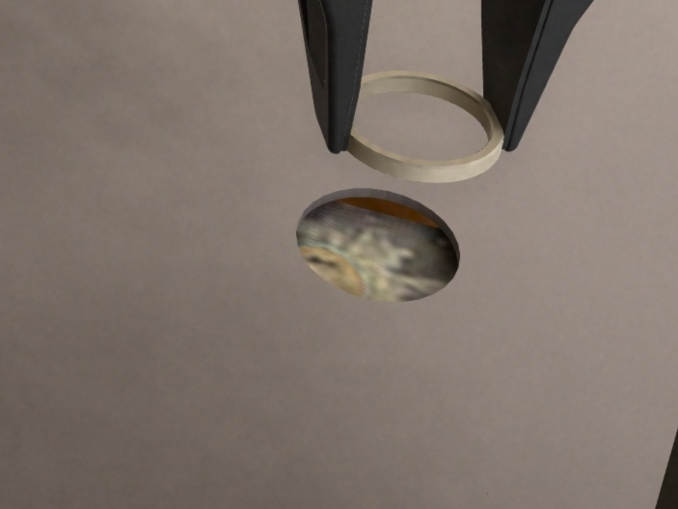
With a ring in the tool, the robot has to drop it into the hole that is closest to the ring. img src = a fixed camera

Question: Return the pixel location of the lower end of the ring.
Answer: (416, 133)

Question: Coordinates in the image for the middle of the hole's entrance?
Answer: (378, 244)

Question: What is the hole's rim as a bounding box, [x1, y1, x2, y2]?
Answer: [296, 188, 459, 302]

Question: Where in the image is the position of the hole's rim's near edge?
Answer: (364, 298)

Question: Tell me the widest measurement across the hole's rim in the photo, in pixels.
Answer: 167 px

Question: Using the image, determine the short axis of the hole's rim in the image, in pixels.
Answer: 108 px

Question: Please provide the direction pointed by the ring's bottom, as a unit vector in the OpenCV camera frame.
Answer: [-0.14, 0.80, 0.59]

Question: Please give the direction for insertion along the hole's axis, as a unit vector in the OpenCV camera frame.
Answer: [-0.16, 0.73, 0.67]

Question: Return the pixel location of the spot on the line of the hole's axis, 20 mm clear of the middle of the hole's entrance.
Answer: (399, 162)

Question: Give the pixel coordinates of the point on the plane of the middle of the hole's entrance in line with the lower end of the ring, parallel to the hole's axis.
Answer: (385, 254)

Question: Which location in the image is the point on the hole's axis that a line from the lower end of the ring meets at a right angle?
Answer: (409, 123)

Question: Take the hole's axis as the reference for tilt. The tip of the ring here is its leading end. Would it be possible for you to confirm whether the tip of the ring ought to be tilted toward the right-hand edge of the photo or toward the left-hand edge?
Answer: It ought to be tilted toward the left-hand edge.

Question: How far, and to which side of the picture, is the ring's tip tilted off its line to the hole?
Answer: 2° to the right

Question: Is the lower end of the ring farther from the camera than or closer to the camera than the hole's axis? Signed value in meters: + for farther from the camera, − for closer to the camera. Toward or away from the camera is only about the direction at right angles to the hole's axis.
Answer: -0.0022

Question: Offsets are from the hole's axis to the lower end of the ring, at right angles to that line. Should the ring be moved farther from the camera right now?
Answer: Yes

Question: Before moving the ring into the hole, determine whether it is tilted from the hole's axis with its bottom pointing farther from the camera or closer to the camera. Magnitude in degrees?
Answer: Closer, 6 deg

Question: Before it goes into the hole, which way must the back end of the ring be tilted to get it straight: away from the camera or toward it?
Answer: The back end must be tilted 6° toward the camera.
